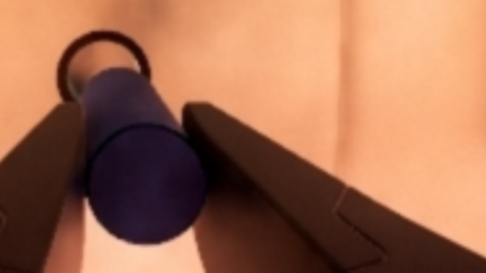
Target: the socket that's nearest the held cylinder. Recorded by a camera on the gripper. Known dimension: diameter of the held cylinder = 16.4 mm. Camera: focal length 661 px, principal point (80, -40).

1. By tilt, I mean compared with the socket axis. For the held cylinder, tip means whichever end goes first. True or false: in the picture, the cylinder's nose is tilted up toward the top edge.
False
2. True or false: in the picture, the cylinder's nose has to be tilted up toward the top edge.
True
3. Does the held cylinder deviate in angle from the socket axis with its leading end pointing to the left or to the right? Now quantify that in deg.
0°
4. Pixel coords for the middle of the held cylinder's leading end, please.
(119, 106)
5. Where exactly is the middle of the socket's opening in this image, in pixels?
(103, 77)
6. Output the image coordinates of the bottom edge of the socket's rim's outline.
(103, 113)
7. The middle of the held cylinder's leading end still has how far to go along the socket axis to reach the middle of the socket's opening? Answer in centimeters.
Hard to tell when looking along the axis: probably 1.10 to 2.80 cm. A side view would help.
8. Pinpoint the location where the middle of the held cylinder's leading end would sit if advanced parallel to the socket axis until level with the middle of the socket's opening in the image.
(114, 83)
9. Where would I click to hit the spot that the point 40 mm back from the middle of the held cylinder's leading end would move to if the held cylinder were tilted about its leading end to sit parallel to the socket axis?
(137, 186)
